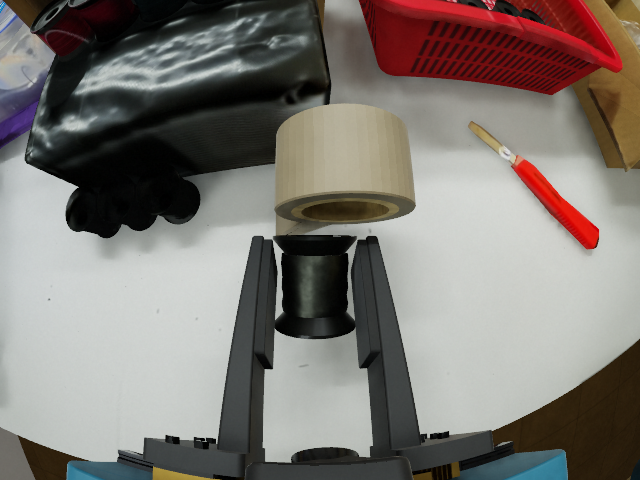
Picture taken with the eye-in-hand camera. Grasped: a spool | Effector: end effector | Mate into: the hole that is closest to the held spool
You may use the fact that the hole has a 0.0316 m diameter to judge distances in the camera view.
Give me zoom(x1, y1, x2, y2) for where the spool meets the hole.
zoom(210, 150, 480, 420)
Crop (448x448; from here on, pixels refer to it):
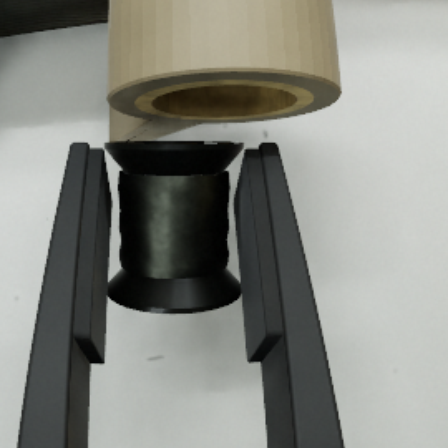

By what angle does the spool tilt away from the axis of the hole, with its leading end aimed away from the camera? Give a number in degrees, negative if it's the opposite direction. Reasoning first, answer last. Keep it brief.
If it were straight, the spool would be seen about 82° from end-on
It's seen about 91° from end-on
Its tail end leans 91 - 82 = 9° farther from the camera, so its leading end points closer to the camera
=> -9

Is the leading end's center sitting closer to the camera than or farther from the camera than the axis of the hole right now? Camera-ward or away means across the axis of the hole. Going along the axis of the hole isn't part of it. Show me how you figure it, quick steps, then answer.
Leading end at x=173, y=142, hole at x=224, y=103
Gap along the axis ≈ 7.8 mm
Pushed straight in, it lands at x=173, y=107
Its miss has a component of 3.1 px farther from the camera
Scale that way ≈ 0.96 px/mm
Offset = 3.1 / 0.96 = 3.2 mm
=> farther

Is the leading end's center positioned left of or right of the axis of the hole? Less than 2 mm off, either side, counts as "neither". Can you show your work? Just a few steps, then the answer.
Leading end at x=173, y=142, hole at x=224, y=103
Gap along the axis ≈ 7.8 mm
Pushed straight in, it lands at x=173, y=107
Its miss has a component of 51.1 px left
Scale that way ≈ 4.54 px/mm
Offset = 51.1 / 4.54 = 11.3 mm
=> left

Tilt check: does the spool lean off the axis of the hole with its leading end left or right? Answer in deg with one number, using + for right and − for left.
1

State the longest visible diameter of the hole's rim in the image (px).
146

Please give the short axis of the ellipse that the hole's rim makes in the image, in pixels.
32

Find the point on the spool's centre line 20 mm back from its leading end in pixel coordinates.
x=174, y=231

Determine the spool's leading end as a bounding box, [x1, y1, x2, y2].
[103, 140, 244, 143]

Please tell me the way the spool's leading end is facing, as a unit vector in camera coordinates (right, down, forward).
[0.00, -1.00, -0.03]

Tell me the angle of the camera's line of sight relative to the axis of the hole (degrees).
78

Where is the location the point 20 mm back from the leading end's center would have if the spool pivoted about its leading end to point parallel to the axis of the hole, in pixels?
x=175, y=232
